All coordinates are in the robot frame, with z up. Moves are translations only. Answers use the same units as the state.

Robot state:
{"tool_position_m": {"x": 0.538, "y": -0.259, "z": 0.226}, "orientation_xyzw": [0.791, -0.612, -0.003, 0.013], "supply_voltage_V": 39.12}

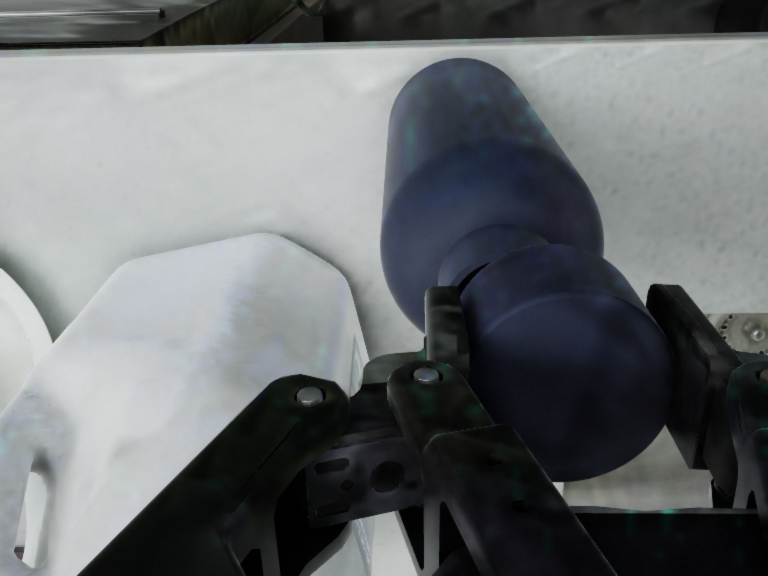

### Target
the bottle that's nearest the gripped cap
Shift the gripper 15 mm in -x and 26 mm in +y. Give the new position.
{"x": 0.523, "y": -0.233, "z": 0.226}

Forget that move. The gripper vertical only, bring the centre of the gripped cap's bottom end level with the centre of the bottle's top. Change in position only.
{"x": 0.000, "y": 0.000, "z": -0.035}

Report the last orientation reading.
[0.791, -0.612, -0.003, 0.013]
